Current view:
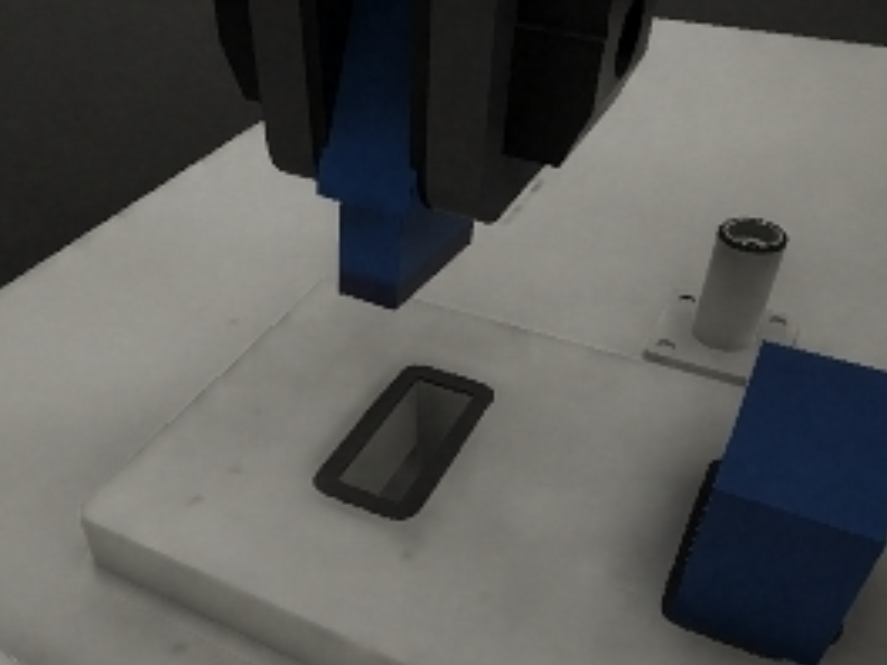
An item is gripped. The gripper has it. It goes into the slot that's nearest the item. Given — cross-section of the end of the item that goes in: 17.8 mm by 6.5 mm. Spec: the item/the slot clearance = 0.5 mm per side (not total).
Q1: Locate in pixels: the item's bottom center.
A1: (408, 266)
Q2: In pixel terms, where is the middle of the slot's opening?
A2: (408, 434)
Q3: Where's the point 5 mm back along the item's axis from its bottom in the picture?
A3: (411, 221)
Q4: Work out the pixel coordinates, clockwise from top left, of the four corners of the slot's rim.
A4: (417, 375), (476, 394), (399, 504), (333, 479)
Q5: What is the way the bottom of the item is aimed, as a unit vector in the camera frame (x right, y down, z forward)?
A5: [-0.04, 0.80, 0.60]
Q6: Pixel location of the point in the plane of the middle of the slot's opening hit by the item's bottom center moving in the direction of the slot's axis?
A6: (407, 387)
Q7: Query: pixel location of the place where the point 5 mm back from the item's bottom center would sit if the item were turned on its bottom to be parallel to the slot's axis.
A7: (409, 222)
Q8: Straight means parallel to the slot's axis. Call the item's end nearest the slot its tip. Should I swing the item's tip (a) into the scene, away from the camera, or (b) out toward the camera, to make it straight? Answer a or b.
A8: a
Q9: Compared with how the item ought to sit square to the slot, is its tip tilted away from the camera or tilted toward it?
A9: Toward it
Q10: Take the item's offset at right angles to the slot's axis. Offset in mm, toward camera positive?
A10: -8.2 mm
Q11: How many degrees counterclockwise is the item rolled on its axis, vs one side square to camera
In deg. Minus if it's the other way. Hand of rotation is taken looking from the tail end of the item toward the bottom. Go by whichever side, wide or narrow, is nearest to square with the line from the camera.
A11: -26
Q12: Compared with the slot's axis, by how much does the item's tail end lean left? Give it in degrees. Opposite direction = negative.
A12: -3
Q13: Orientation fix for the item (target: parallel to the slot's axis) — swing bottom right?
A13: yes
